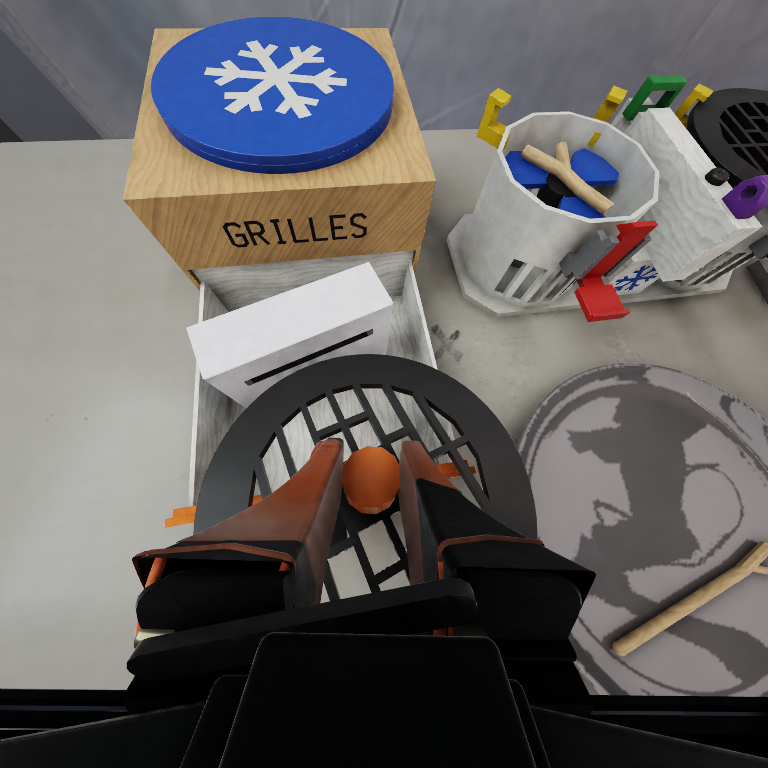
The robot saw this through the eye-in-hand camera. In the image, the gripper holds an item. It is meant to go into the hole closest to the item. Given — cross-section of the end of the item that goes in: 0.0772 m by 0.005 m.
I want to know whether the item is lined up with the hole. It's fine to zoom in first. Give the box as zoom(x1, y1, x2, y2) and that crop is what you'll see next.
zoom(120, 280, 490, 650)
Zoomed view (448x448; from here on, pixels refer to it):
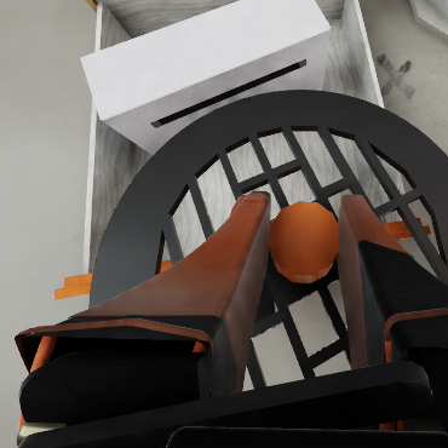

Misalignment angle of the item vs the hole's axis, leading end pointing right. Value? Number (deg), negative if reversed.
1

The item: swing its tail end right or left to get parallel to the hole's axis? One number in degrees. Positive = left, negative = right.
-1

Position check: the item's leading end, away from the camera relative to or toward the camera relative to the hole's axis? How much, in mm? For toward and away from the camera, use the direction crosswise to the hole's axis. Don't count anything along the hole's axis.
toward, 16 mm

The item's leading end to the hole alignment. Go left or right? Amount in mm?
0 mm

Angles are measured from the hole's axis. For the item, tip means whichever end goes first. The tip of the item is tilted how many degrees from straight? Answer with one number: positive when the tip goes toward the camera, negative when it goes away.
-10°

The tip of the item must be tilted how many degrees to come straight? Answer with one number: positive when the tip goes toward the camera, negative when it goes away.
+10°

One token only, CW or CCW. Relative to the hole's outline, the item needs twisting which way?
CCW

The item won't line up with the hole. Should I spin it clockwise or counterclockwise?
Spin it 5° counterclockwise.
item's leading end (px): [237, 103]
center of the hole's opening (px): [233, 92]
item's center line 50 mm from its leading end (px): [278, 194]
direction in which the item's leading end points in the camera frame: [-0.44, -0.78, 0.45]
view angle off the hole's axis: 63°
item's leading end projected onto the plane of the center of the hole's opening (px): [226, 78]
